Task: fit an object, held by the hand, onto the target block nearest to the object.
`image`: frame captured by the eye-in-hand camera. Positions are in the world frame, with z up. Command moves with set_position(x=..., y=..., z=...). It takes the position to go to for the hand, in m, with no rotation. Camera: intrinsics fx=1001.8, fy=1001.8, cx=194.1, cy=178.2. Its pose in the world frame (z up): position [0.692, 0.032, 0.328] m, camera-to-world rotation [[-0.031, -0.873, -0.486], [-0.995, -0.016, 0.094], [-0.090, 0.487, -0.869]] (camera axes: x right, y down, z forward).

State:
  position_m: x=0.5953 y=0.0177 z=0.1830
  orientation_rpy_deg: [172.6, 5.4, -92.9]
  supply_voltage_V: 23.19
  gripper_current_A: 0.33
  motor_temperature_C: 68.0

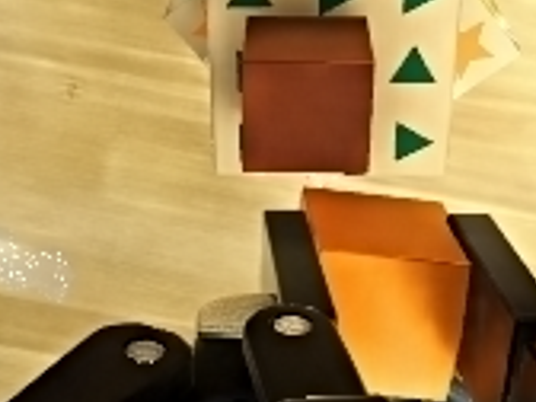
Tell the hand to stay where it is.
set_position(x=0.5953, y=0.0177, z=0.1830)
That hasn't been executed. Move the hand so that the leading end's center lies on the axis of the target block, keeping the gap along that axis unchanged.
set_position(x=0.6108, y=0.0275, z=0.1830)
